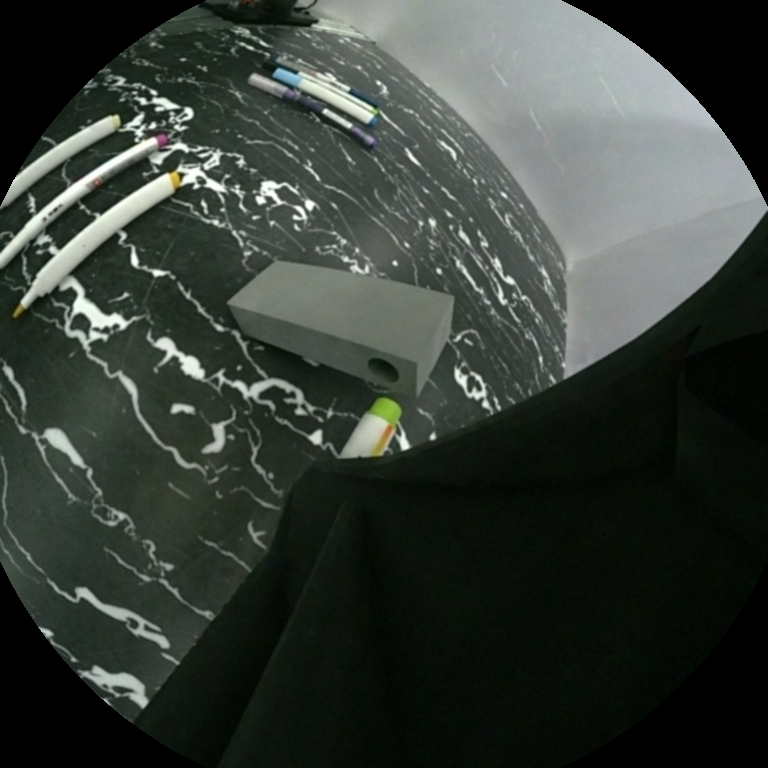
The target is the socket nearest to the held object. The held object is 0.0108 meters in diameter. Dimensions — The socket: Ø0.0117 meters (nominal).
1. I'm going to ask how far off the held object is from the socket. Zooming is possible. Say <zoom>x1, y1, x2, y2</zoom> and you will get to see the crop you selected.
<zoom>340, 310, 490, 460</zoom>
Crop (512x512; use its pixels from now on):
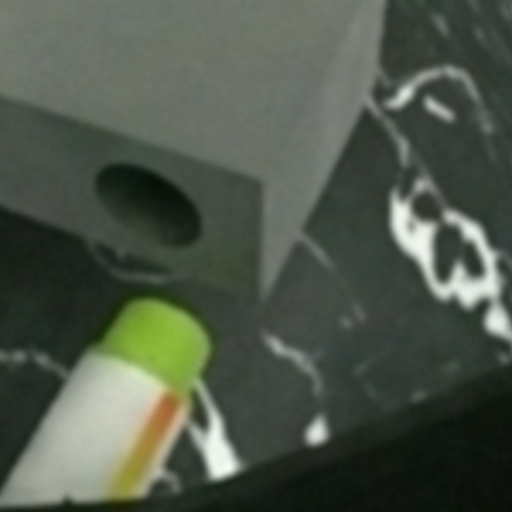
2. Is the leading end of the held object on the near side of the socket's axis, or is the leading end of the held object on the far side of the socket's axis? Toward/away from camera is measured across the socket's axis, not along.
Far side
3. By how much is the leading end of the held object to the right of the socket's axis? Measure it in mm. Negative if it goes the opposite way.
7.6
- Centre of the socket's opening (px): [148, 206]
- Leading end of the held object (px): [168, 327]
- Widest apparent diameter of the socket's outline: 121 px
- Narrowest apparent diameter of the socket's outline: 64 px
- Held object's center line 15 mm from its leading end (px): [92, 460]
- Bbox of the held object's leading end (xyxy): [126, 297, 211, 356]
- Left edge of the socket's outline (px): [96, 175]
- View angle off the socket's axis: 58 deg
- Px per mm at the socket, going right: 10.3
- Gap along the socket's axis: 9.5 mm
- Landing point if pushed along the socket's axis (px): [211, 252]
